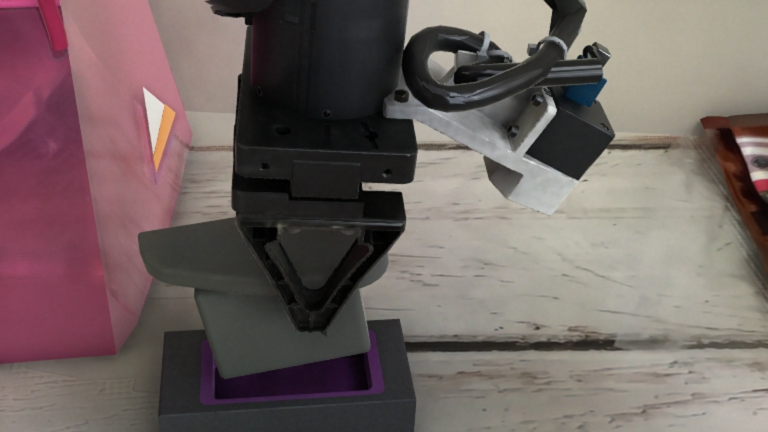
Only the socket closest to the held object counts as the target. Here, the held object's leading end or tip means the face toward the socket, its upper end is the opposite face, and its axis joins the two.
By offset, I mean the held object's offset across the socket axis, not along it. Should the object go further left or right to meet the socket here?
left
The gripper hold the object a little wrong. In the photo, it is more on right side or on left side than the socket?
Right side
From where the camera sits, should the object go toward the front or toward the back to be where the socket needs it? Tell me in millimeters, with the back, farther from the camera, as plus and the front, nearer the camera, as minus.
-3 mm
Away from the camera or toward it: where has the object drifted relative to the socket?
Away from it
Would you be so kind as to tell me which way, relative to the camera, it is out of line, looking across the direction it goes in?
Away from the camera
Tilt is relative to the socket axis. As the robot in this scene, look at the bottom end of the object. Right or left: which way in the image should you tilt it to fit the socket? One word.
left
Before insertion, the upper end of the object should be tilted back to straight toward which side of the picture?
Right
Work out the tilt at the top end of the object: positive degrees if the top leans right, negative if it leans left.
-10.1°
